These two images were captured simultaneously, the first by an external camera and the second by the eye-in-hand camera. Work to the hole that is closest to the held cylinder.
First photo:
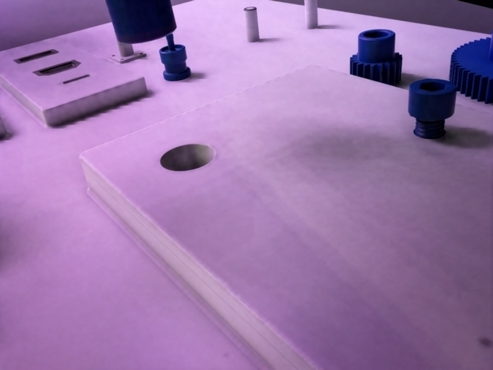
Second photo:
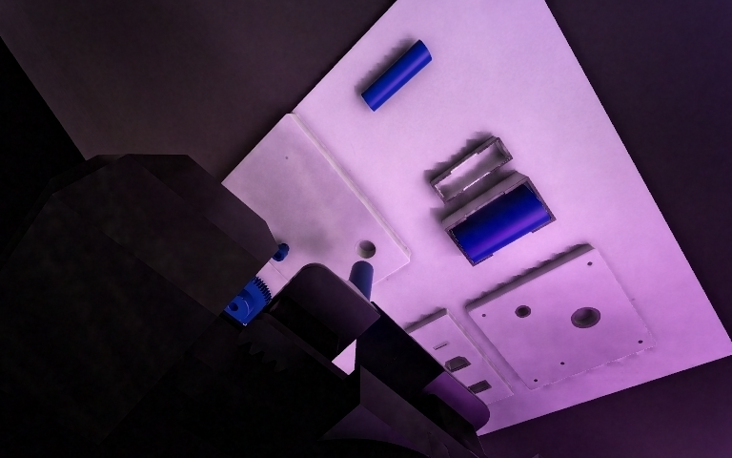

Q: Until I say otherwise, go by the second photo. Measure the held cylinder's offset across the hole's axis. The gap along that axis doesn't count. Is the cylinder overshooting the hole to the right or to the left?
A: right
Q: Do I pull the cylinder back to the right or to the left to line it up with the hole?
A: left
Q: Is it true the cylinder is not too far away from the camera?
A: Yes
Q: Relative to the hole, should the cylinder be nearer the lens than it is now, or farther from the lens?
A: Farther
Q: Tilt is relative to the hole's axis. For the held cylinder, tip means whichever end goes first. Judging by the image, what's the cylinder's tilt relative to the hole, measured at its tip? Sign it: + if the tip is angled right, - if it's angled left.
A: -3°
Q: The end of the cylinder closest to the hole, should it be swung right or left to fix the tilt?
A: It should be swung right.
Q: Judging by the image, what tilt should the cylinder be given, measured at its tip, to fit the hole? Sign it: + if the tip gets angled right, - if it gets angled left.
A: 3°
